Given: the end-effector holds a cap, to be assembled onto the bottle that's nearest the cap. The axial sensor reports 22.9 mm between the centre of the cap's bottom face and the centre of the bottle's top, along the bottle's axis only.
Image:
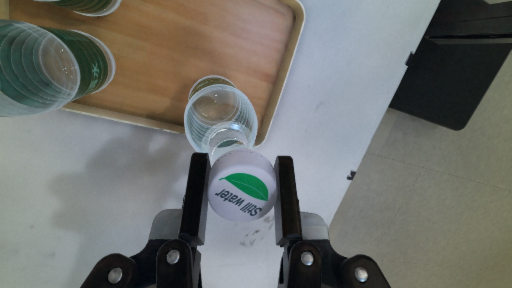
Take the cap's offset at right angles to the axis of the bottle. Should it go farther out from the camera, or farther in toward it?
Farther in toward the camera, 2 mm.
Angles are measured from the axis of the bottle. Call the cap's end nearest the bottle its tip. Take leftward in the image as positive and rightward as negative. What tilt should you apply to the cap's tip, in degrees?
9.5°
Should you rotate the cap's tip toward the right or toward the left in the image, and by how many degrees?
Toward the left, 9.5°
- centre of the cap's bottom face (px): (242, 177)
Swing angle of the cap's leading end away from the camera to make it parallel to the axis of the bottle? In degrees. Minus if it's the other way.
0.0
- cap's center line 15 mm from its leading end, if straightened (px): (248, 194)
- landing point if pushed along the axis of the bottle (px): (236, 158)
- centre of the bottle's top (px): (231, 157)
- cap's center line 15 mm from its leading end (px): (242, 195)
